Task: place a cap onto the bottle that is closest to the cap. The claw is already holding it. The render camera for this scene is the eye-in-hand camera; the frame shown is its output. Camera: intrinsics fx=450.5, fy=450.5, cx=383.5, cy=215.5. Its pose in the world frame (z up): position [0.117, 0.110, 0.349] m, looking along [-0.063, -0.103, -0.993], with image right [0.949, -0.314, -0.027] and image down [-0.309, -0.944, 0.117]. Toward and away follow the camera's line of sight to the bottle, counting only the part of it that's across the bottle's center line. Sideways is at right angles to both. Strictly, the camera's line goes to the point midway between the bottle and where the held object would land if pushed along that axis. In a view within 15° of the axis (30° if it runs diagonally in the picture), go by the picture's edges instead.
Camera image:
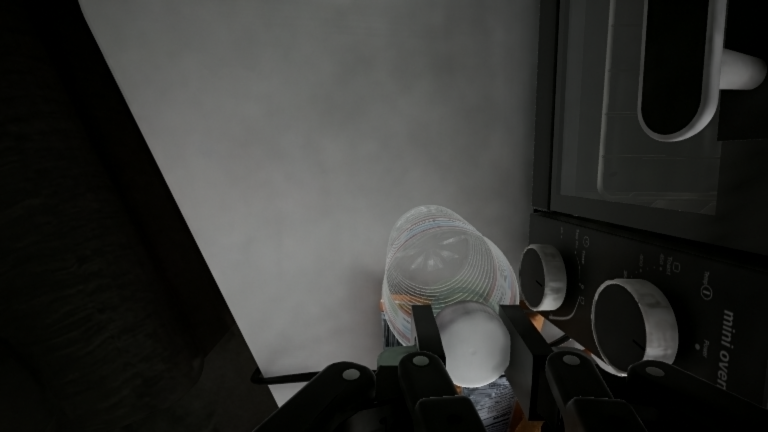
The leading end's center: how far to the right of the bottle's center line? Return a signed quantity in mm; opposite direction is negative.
-0.1
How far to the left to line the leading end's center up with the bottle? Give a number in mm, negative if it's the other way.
-0.1
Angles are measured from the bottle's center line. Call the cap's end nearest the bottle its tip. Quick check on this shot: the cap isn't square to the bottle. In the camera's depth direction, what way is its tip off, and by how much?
Toward the camera, 4°
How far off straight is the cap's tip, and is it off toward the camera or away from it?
4°, toward the camera
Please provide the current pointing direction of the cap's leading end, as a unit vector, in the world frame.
[-0.02, 0.07, -1.00]
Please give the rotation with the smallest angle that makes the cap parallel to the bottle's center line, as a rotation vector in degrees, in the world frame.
[-4, -1, 0]
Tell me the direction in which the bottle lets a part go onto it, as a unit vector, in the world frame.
[0.00, 0.00, -1.00]
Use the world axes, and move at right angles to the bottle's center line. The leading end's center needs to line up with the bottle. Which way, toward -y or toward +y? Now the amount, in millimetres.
0.0 mm
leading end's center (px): (466, 336)
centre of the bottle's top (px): (461, 323)
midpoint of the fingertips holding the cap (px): (463, 327)
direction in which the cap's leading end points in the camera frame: [-0.02, -0.18, 0.98]
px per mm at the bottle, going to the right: 2.6
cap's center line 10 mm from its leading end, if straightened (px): (471, 348)
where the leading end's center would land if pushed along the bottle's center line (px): (461, 323)
